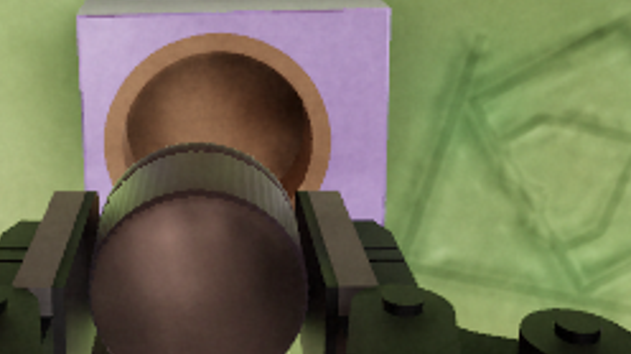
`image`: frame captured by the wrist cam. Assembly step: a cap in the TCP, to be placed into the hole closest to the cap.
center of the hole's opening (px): (217, 144)
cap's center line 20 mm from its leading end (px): (198, 290)
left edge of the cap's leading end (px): (99, 241)
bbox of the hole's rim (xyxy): [122, 51, 312, 232]
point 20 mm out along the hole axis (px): (222, 180)
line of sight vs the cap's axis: 23°
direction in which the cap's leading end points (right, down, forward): [0.00, -0.22, 0.98]
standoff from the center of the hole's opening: 3.36 cm
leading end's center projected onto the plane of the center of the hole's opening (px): (195, 164)
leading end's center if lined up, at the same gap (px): (225, 210)
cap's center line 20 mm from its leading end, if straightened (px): (200, 291)
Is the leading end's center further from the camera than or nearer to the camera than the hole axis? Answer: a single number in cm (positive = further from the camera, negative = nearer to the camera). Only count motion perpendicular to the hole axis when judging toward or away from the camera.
0.39
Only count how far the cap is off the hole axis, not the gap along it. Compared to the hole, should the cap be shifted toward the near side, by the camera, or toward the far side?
Toward the near side, 3.9 mm.
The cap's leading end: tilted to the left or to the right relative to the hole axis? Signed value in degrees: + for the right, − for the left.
1
